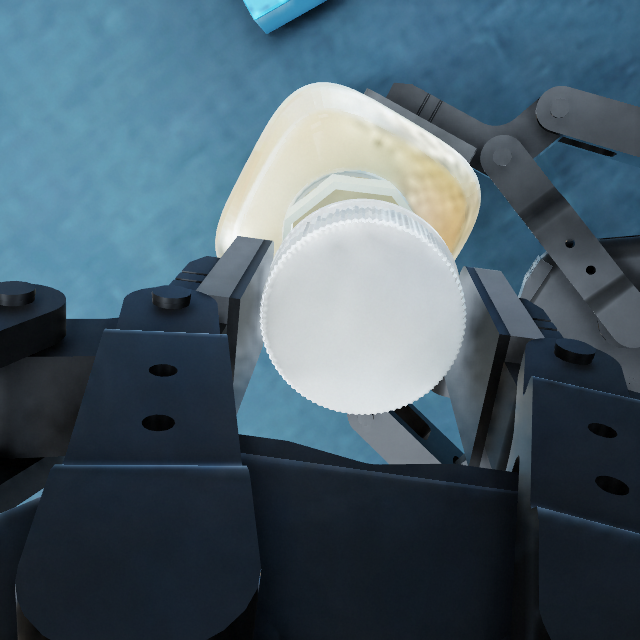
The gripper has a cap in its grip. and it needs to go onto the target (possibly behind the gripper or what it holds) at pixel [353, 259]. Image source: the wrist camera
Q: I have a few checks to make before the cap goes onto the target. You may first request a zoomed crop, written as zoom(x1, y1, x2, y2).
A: zoom(130, 120, 510, 500)
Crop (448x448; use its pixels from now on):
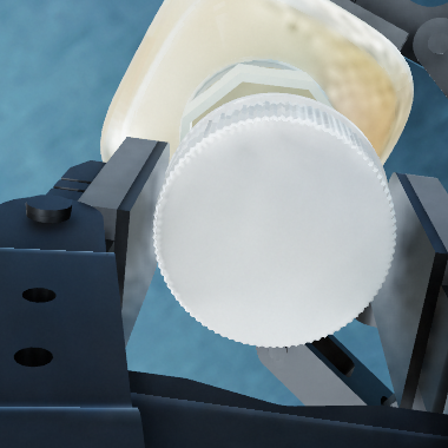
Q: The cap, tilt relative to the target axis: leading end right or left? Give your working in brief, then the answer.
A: Leading end at x=273, y=205
10 mm back along its center line: x=273, y=223
If it were straight, that would be at x=277, y=223
The difference has a component of 3.7 px left
At about 6.57 px/mm, that's 3.7 / 6.57 = 0.6 mm
Its back end leans asin(0.6 / 10) = 3° that way, so its leading end points right
Answer: Right
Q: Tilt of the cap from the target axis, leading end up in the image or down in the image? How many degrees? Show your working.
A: Leading end at x=273, y=205
10 mm back along its center line: x=273, y=223
If it were straight, that would be at x=277, y=223
The difference has a component of 0.1 px down in the image
At about 6.29 px/mm, that's 0.1 / 6.29 = 0.0 mm
Its back end leans asin(0.0 / 10) = 0° that way
Answer: 0 degrees
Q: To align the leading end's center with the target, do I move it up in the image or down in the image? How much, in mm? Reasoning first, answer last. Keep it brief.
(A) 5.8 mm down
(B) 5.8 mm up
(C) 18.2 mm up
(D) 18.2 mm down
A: Leading end at x=273, y=205, target at x=263, y=164
Gap along the axis ≈ 4.9 mm
Pushed straight on, it lands at x=272, y=197
Its miss has a component of 33.5 px down in the image
Scale that way ≈ 5.77 px/mm
Offset = 33.5 / 5.77 = 5.8 mm
Answer: B
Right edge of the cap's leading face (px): x=387, y=207
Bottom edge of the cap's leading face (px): x=271, y=309
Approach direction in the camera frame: [0.01, -0.30, 0.95]
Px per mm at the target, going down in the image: 5.8
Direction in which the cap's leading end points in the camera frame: [0.06, -0.30, 0.95]
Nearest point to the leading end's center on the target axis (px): x=264, y=170
